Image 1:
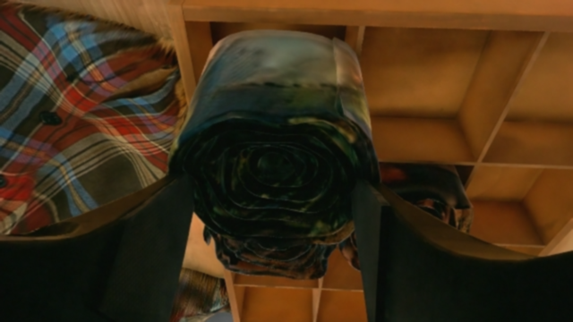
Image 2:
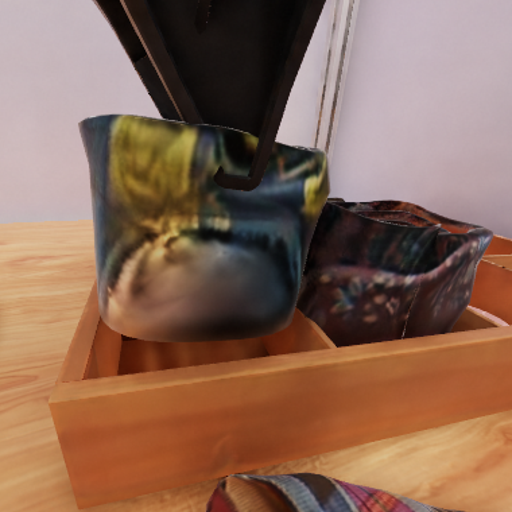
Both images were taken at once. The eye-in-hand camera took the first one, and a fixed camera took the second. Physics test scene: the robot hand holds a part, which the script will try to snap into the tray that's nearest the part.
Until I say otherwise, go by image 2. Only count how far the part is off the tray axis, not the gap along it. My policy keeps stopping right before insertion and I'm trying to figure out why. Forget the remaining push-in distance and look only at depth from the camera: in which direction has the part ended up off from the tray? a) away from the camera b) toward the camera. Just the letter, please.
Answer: a
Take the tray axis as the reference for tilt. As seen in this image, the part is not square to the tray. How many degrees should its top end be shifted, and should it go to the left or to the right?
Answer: 4 degrees, to the left
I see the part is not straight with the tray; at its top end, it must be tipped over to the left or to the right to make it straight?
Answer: It must be tipped to the left.
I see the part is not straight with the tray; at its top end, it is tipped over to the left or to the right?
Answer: It is tipped to the right.
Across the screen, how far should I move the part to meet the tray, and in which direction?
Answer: 2 mm to the right
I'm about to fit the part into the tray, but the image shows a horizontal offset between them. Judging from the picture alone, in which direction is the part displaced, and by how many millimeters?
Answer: Left, 2 mm.
